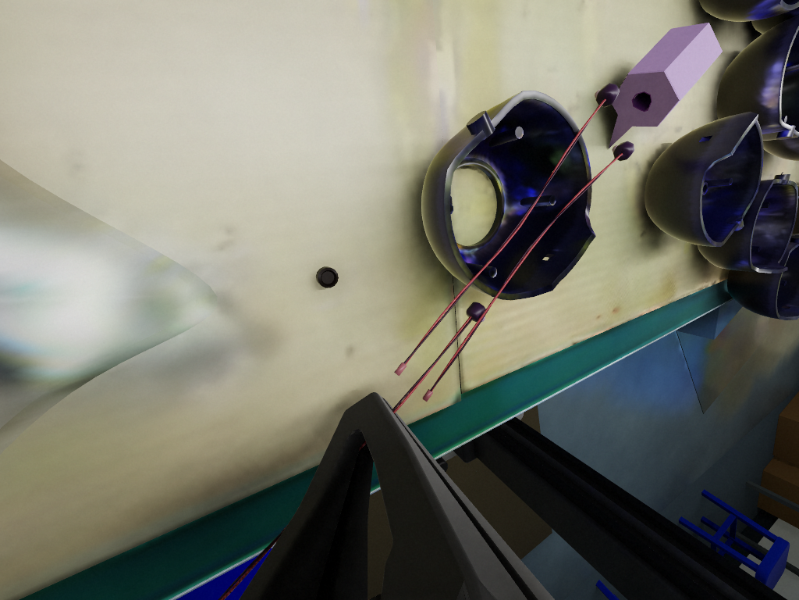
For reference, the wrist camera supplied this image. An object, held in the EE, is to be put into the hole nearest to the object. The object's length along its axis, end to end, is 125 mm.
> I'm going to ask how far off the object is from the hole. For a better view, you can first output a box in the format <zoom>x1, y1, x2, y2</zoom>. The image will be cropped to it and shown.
<zoom>359, 30, 799, 470</zoom>
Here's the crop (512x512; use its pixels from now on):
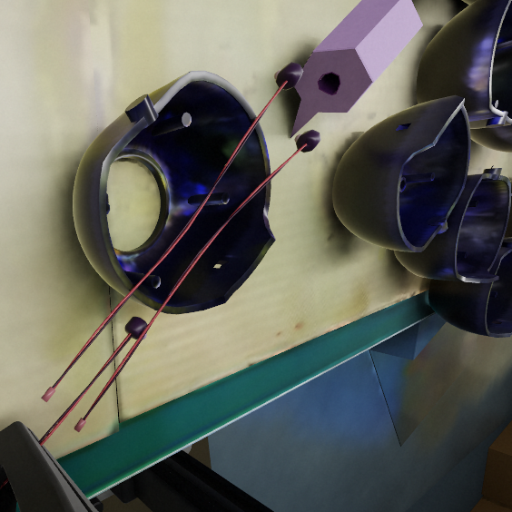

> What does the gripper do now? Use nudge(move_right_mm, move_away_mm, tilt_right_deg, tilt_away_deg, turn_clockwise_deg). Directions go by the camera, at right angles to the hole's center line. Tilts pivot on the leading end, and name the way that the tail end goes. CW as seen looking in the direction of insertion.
nudge(-7.0, 4.8, -1, -1, 0)
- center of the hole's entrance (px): (330, 83)
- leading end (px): (142, 322)
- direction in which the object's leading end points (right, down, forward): [0.67, -0.71, 0.18]
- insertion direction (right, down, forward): [0.68, -0.71, 0.19]
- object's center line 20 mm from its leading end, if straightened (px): (98, 370)
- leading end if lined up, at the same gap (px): (121, 310)
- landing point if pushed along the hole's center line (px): (356, 82)
